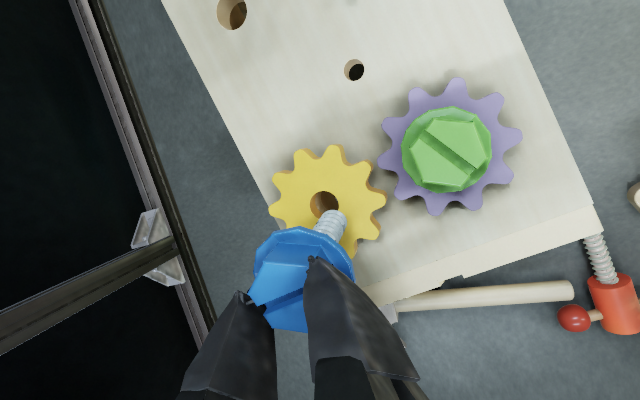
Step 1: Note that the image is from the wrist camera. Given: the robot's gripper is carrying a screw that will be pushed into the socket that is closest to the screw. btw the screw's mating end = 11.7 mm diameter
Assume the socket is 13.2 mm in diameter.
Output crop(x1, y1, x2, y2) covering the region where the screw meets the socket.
crop(290, 170, 390, 270)
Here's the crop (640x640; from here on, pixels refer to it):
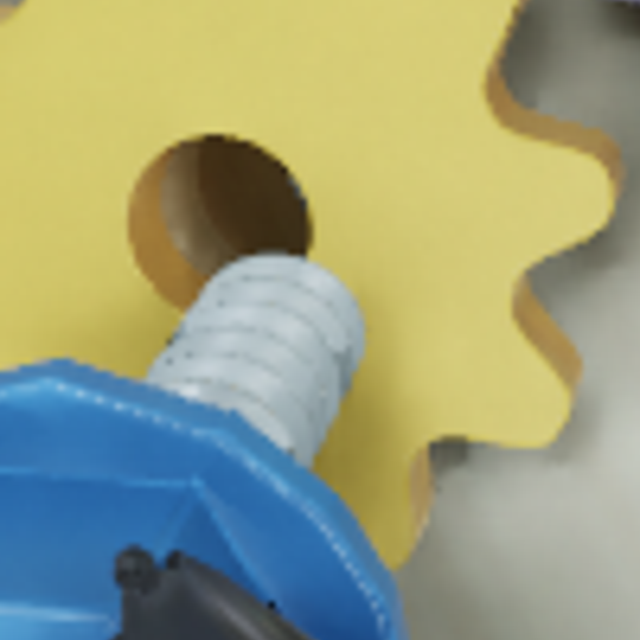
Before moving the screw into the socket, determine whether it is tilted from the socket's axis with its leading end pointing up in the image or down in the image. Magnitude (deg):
Up, 8 deg
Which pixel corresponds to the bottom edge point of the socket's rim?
(217, 321)
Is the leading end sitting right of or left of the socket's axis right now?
Right
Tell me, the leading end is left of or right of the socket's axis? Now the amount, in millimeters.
Right, 6.2 mm
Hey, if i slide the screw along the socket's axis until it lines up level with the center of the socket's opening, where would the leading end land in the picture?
(303, 312)
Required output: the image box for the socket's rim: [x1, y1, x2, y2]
[127, 137, 310, 321]
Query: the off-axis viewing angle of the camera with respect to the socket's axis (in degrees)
20 deg
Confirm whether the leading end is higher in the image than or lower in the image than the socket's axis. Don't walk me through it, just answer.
Lower
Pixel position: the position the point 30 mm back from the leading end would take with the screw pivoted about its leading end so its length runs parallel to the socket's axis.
(175, 467)
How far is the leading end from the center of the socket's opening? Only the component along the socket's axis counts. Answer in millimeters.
3.1 mm
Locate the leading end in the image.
(293, 324)
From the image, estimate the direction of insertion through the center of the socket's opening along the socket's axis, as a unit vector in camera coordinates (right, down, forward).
[0.26, -0.21, 0.94]
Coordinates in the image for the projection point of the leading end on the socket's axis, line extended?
(206, 239)
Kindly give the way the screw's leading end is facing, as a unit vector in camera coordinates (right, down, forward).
[0.26, -0.34, 0.90]
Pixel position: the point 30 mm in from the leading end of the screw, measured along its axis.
(174, 536)
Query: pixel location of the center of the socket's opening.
(218, 229)
